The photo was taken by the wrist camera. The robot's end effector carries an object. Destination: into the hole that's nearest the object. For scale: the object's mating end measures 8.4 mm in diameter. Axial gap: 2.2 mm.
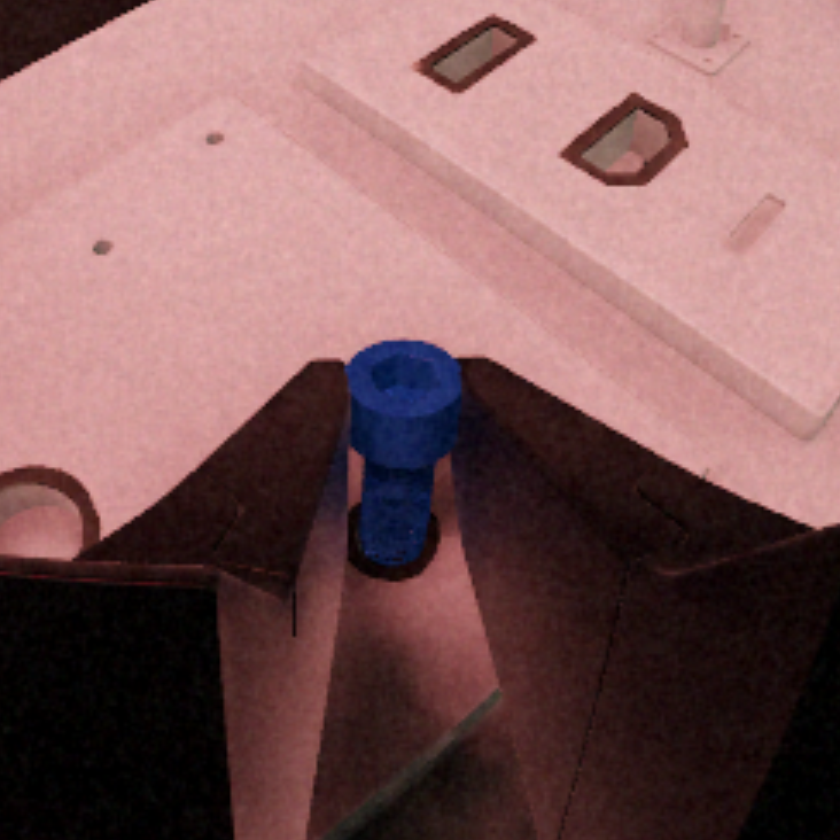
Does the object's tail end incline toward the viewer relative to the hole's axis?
no
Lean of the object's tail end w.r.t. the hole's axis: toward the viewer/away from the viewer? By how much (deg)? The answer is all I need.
away, 15°
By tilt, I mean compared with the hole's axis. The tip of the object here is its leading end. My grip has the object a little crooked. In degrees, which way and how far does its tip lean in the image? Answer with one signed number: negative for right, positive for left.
4°
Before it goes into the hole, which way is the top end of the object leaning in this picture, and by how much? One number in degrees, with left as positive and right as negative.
-4°
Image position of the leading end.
[392, 540]
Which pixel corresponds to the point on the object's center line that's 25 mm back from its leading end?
[403, 397]
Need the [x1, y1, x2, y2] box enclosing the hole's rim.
[356, 505, 424, 566]
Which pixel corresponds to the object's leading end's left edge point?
[358, 540]
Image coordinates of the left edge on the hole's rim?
[355, 536]
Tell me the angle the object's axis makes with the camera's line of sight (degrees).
39°
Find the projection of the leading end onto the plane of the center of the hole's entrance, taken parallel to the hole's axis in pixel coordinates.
[392, 547]
